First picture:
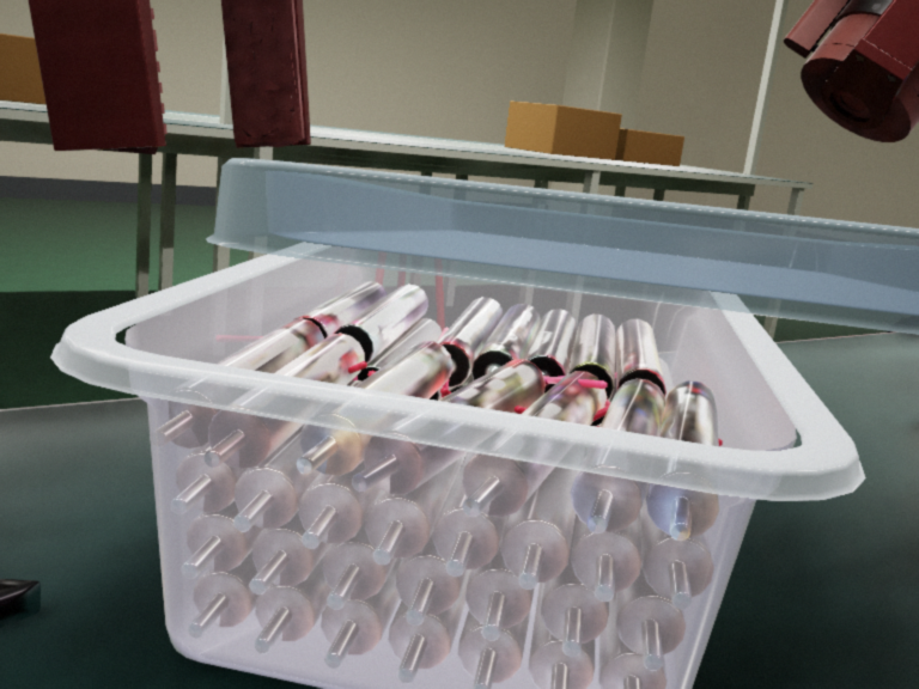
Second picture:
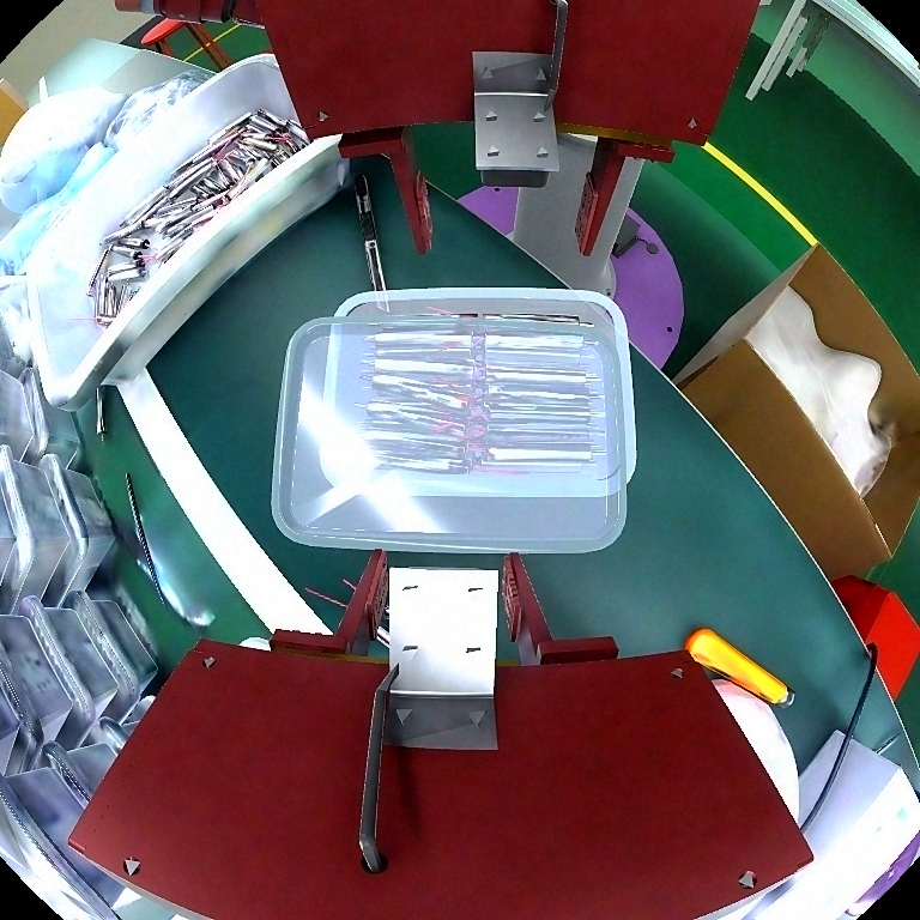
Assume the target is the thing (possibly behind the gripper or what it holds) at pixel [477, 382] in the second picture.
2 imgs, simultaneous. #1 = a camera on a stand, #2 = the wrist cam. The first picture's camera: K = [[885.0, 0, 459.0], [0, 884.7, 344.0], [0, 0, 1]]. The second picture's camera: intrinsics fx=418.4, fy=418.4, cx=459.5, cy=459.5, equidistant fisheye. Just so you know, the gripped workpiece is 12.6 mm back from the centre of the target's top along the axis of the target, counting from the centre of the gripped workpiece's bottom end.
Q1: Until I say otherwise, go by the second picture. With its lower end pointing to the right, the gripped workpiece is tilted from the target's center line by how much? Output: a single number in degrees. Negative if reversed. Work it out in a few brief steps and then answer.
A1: Lower end at [451, 431]
10 mm back along its center line: [451, 427]
If it were straight, that would be at [449, 427]
The difference has a component of 2.0 px to the right
At about 2.07 px/mm, that's 2.0 / 2.07 = 1.0 mm
Its top leans asin(1.0 / 10) = 6° that way, so its lower end points to the left
=> -6
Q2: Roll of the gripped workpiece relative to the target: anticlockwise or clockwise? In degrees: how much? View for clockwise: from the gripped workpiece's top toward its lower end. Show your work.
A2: Across its lower end, its midline runs from [281, 428] to [620, 437]
Matched to the target, that would run from [281, 429] to [620, 436]
So it's rolled about 0°
=> 0 deg
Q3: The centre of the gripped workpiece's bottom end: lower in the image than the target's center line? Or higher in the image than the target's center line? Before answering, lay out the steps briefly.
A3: Lower end at [451, 431], target at [477, 382]
Gap along the axis ≈ 12.6 mm
Pushed straight on, it lands at [453, 435]
Its miss has a component of 52.9 px toward the bottom of the picture
Scale that way ≈ 1.79 px/mm
Offset = 52.9 / 1.79 = 29.6 mm
=> lower
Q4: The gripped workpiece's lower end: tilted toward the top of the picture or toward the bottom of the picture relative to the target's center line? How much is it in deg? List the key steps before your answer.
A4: Lower end at [451, 431]
10 mm back along its center line: [451, 427]
If it were straight, that would be at [449, 427]
The difference has a component of 0.4 px toward the top of the picture
At about 2.03 px/mm, that's 0.4 / 2.03 = 0.2 mm
Its top leans asin(0.2 / 10) = 1° that way, so its lower end points toward the bottom of the picture
=> 1 deg down
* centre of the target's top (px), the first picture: [499, 296]
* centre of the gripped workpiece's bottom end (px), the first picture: [642, 267]
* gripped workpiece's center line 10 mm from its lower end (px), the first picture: [649, 218]
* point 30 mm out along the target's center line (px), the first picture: [517, 162]
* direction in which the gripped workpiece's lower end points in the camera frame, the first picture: [-0.11, 0.98, 0.15]
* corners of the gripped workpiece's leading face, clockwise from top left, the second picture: [295, 324], [612, 334], [621, 551], [274, 543]
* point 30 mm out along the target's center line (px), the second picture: [475, 364]
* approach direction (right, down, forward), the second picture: [0.06, 0.12, 0.99]
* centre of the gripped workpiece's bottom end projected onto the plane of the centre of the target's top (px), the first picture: [632, 327]
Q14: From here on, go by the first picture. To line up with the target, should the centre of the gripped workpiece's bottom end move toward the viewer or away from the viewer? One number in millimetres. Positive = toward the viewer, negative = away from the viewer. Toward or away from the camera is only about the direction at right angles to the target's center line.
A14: -13.0
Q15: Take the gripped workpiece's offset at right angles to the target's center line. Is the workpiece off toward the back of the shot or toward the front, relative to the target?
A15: Toward the front
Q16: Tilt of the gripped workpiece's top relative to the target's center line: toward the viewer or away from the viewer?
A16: away
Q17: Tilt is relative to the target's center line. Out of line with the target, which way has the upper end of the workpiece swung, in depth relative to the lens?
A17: Away from the lens
